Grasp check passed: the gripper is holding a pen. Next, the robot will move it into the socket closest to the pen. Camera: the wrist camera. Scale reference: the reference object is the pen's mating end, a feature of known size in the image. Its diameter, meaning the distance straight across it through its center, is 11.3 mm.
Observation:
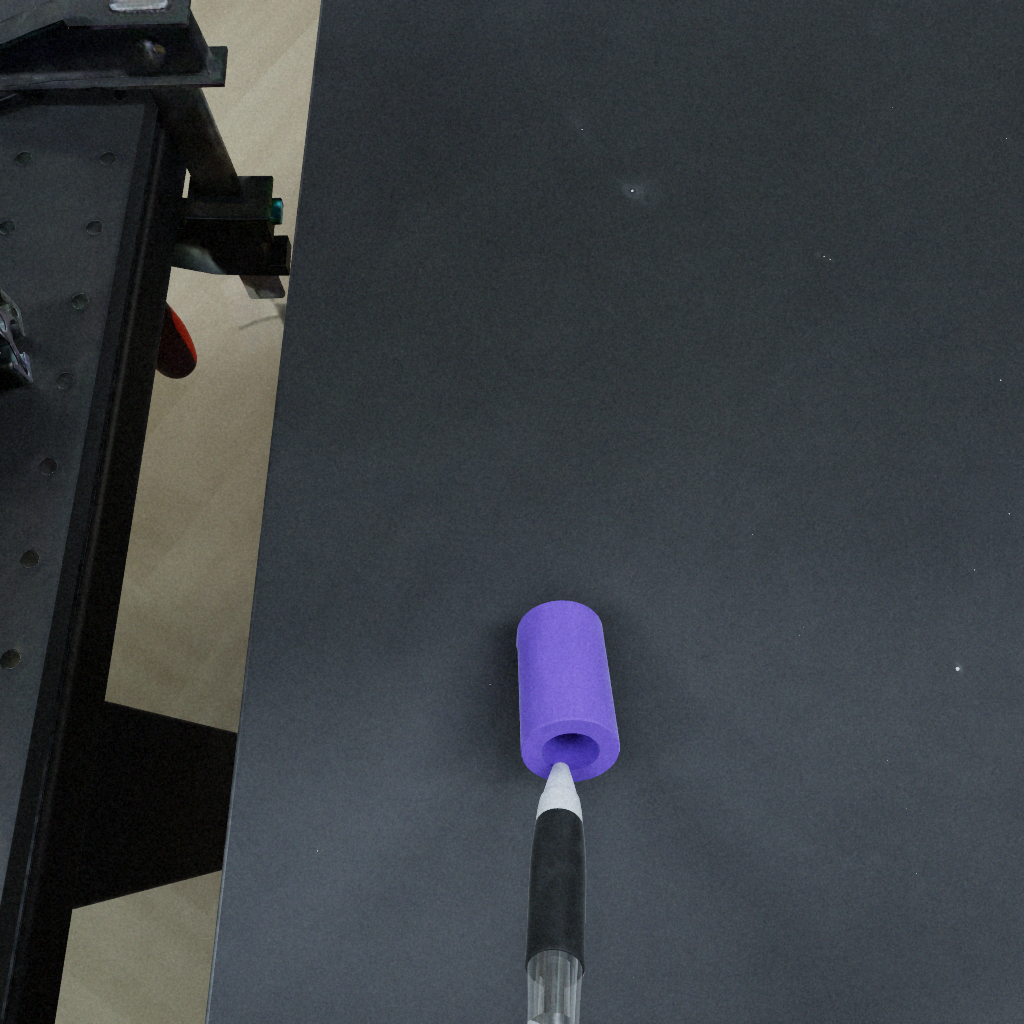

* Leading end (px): (560, 768)
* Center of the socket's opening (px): (570, 752)
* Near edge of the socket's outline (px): (569, 733)
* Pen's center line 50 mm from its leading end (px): (555, 953)
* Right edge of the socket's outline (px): (599, 750)
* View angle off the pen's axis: 41 degrees
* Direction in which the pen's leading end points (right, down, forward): [0.07, -0.41, 0.91]
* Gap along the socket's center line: 1.3 mm
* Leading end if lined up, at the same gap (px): (571, 756)
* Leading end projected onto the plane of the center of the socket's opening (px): (560, 763)
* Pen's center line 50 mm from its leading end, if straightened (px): (577, 986)
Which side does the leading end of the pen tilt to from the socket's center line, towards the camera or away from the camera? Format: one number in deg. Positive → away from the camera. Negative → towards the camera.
12
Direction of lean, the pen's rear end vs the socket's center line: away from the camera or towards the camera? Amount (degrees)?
Towards, 12 degrees
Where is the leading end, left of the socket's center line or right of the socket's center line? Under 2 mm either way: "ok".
Left
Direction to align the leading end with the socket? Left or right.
Right
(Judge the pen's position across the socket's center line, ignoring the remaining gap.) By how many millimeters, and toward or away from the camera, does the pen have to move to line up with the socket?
4.0 mm toward the camera.
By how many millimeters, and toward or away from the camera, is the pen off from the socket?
4.0 mm away from the camera.
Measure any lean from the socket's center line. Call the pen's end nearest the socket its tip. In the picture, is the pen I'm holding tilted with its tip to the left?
No
